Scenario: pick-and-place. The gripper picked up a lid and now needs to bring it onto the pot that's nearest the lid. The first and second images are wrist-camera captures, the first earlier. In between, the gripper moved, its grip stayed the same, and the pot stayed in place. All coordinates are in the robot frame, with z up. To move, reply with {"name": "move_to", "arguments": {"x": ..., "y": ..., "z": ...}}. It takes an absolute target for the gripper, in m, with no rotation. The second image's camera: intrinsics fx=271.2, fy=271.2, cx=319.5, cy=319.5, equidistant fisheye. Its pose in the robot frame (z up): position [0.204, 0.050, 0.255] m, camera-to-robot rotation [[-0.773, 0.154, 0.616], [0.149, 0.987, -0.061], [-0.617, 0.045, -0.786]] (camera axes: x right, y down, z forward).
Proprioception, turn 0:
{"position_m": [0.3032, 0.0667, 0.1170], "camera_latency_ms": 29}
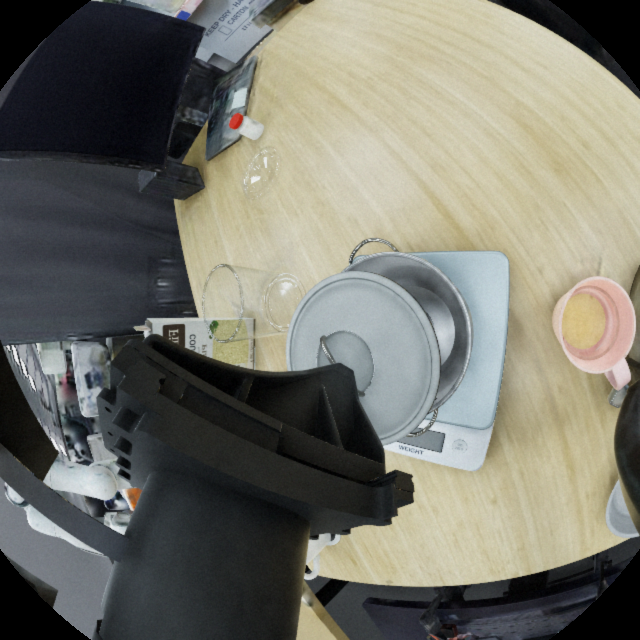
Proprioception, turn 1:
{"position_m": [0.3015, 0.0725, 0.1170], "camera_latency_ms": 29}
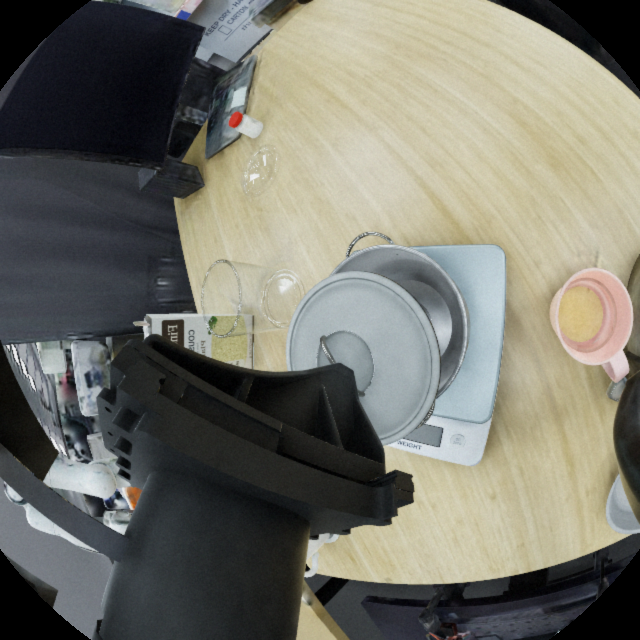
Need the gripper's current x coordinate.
0.3015
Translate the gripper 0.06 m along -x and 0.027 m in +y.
{"name": "move_to", "arguments": {"x": 0.2415, "y": 0.0995, "z": 0.1170}}
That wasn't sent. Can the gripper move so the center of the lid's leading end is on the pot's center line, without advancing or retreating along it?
{"name": "move_to", "arguments": {"x": 0.2856, "y": 0.0547, "z": 0.1170}}
